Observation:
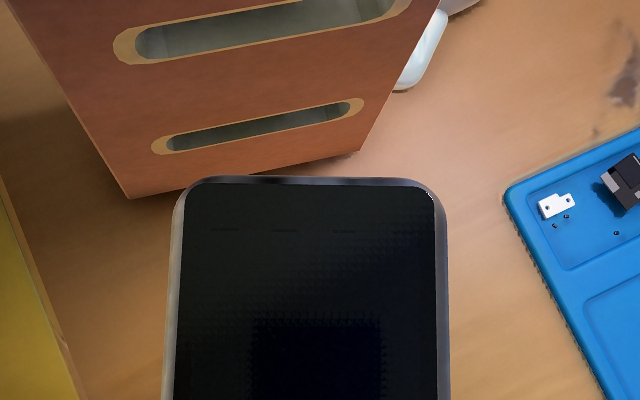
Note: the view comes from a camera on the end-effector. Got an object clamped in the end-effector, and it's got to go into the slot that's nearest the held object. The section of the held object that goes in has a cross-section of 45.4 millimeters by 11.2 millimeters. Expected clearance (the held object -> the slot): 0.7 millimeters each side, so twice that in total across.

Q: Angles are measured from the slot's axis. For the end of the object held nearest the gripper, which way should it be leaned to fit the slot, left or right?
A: right
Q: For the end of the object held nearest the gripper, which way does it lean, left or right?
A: left
